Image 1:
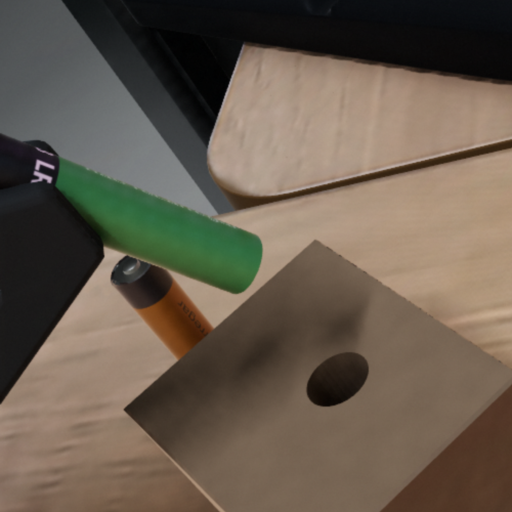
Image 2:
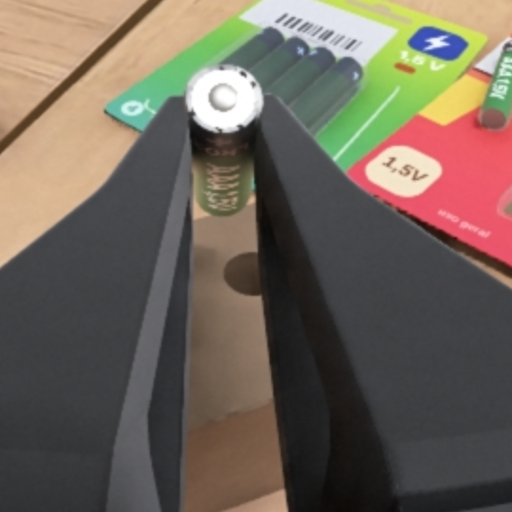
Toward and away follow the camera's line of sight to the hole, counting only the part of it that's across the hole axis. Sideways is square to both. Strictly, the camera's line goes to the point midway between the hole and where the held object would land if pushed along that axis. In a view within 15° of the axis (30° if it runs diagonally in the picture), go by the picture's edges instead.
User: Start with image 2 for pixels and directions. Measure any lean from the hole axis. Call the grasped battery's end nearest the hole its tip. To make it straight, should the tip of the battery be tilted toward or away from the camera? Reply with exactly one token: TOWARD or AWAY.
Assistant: TOWARD
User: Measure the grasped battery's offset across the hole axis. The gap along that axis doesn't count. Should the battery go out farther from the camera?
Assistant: Yes
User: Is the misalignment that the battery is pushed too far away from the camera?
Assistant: No
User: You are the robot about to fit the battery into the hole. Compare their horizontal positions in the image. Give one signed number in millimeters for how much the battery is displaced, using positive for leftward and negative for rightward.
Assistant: +6.1 mm
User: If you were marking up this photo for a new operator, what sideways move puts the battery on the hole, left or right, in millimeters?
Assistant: Right, 6.1 mm
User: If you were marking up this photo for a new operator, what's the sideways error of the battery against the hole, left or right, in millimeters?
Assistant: Left, 6.1 mm
